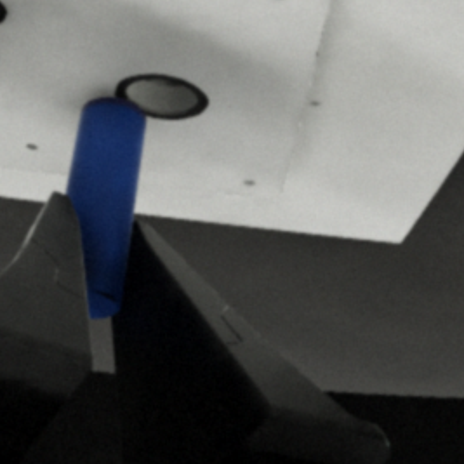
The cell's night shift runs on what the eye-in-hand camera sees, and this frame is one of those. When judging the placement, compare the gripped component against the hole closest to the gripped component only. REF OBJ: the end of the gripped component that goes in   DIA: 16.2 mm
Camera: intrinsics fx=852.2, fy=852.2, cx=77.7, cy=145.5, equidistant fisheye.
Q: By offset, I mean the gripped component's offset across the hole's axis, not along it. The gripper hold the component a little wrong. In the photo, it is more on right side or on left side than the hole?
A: Left side
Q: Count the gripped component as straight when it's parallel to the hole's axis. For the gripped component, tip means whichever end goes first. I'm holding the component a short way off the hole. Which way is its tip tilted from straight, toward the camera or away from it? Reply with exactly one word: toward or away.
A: away
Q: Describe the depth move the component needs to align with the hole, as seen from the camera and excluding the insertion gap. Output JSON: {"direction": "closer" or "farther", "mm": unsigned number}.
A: {"direction": "closer", "mm": 9}
